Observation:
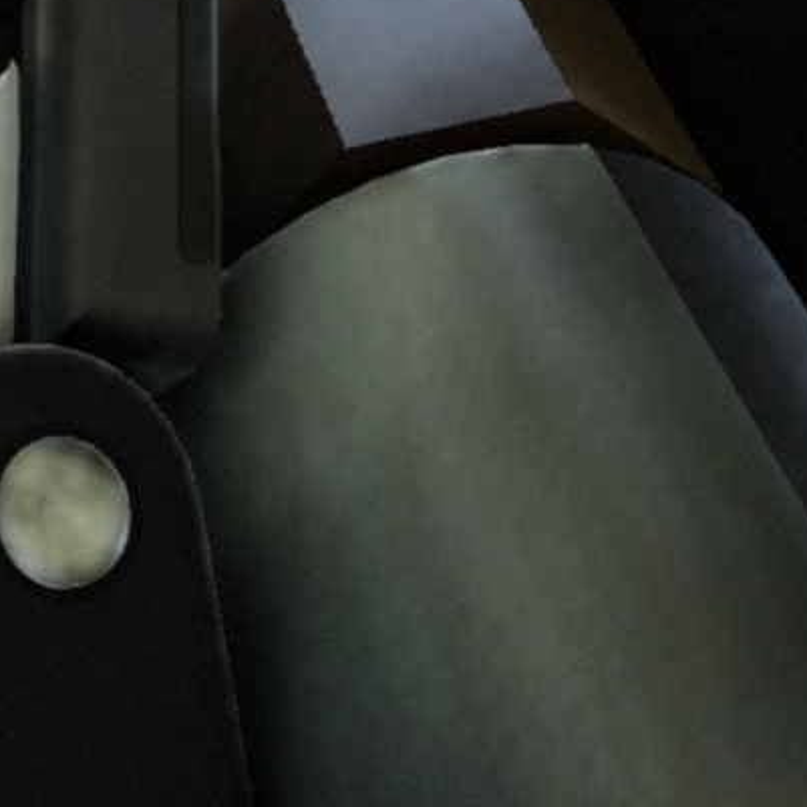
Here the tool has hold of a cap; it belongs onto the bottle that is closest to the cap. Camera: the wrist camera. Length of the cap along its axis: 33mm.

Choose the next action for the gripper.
Swing the cap's back end 3.1° nearer to the camera, pivoting on its leading end. Move the cap 0.22 cm to the right. Then slide it straight on.
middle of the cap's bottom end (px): [439, 420]
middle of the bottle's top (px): [465, 344]
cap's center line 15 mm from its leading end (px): [571, 708]
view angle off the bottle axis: 45.4°
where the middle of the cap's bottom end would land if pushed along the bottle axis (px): [418, 369]
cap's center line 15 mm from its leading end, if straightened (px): [556, 700]
